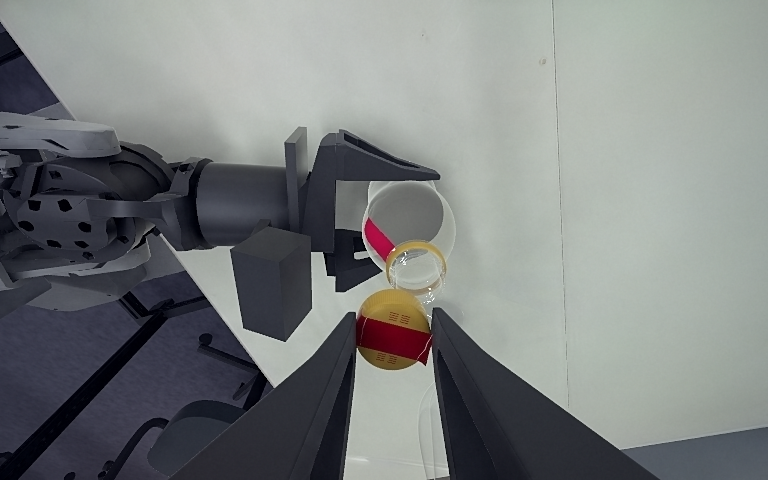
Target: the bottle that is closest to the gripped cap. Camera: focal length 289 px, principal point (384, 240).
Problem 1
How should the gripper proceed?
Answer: Tilt the gripped cap's tail end 15.4 deg to the far side, pivoting on its leading end. Move the gripped cap 14 mm right and 2 mm to the near side. Then guide it straight on.
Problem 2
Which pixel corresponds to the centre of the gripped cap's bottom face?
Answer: (391, 321)
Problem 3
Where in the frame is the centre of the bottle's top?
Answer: (419, 285)
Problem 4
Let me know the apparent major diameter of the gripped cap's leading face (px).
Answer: 70
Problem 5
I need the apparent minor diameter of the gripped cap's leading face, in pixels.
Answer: 64
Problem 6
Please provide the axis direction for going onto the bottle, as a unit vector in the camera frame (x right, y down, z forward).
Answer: [0.00, -0.47, 0.88]
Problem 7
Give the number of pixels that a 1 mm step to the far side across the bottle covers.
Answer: 1.7
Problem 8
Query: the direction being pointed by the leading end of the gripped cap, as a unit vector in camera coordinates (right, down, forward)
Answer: [0.00, -0.21, 0.98]
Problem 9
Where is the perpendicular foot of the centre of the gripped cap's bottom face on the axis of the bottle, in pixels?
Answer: (424, 314)
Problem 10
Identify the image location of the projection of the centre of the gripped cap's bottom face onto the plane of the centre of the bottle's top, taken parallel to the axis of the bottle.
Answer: (390, 292)
